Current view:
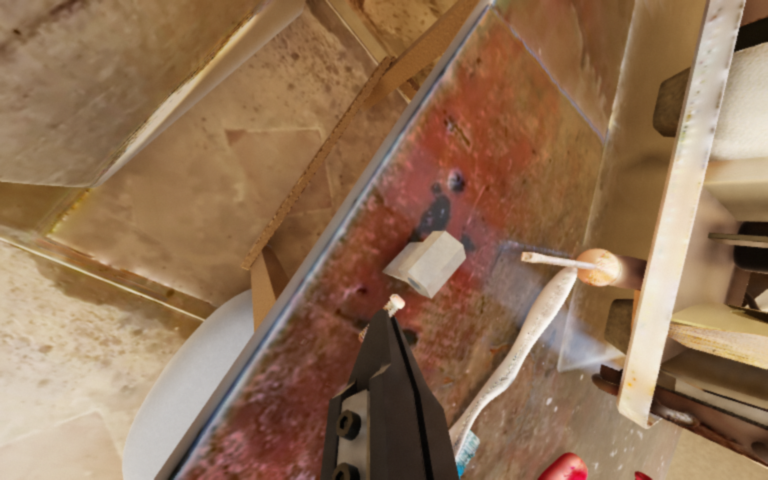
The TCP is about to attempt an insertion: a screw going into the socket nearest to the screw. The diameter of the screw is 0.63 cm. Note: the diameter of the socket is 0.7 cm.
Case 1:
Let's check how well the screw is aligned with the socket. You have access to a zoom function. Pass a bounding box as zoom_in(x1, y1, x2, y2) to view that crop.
zoom_in(330, 260, 450, 380)
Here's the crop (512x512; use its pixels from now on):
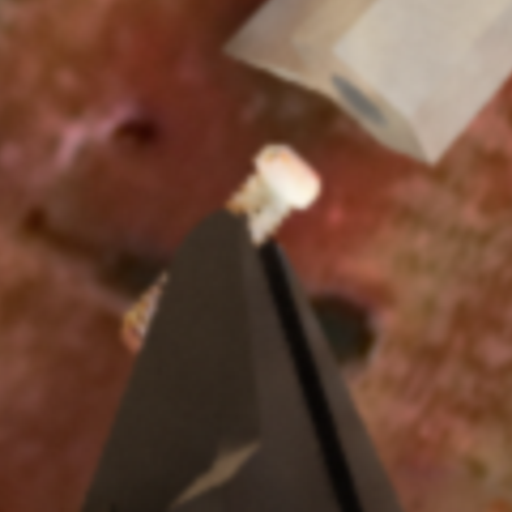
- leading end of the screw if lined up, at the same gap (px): (306, 159)
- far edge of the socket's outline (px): (353, 106)
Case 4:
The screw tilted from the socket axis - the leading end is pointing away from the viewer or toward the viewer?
toward
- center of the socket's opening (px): (359, 100)
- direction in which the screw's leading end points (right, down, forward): [0.67, -0.75, -0.01]
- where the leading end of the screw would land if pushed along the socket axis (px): (352, 102)
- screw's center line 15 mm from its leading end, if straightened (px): (191, 283)
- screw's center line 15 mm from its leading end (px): (195, 278)
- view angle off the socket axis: 77°
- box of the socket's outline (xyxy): [330, 74, 388, 127]
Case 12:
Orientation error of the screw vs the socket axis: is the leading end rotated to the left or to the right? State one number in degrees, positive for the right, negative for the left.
0
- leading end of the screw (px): (301, 160)
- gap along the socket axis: 7.4 mm
